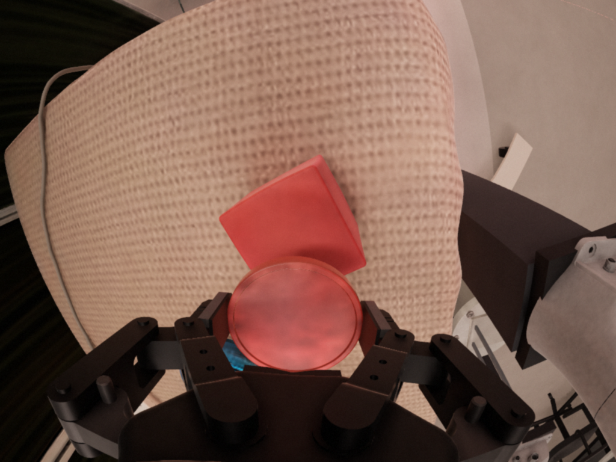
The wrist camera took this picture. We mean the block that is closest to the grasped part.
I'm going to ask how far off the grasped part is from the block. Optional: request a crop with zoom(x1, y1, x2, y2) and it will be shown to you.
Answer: zoom(90, 50, 440, 400)
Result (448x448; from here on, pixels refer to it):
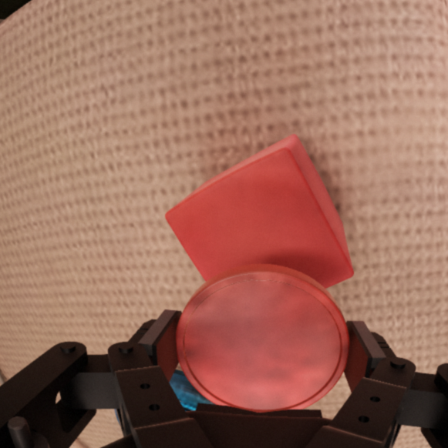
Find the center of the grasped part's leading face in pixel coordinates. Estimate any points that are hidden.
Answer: (262, 342)
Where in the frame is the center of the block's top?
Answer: (257, 245)
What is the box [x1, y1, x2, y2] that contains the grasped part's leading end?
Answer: [179, 263, 346, 405]
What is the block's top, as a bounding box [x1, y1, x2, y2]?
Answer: [160, 143, 355, 326]
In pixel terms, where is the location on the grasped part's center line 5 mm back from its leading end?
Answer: (262, 349)
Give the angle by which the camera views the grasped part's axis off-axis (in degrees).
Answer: 31°
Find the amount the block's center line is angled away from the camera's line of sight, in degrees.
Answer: 25°
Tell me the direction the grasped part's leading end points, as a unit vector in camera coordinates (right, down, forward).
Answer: [-0.01, -0.24, 0.97]
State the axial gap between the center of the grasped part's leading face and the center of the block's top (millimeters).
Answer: 39 mm
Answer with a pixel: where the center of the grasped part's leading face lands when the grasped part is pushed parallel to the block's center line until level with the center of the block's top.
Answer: (272, 295)
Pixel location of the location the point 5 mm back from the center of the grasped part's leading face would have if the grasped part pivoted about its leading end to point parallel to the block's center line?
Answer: (260, 350)
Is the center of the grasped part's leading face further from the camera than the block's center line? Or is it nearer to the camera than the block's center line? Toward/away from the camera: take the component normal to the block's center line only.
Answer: further
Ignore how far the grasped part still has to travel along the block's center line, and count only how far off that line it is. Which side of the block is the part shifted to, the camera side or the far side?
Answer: The far side, 24 mm.
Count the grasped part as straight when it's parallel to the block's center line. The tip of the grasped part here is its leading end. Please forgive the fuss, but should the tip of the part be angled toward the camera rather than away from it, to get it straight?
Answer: Yes
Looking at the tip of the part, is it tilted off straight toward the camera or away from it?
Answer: Away
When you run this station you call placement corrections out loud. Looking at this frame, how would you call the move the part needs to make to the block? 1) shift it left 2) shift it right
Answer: 1
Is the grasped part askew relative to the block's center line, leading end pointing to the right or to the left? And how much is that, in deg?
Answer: left, 4°
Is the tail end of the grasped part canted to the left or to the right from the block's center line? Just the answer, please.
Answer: right
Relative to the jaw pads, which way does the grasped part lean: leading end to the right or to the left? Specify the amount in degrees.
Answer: 0°
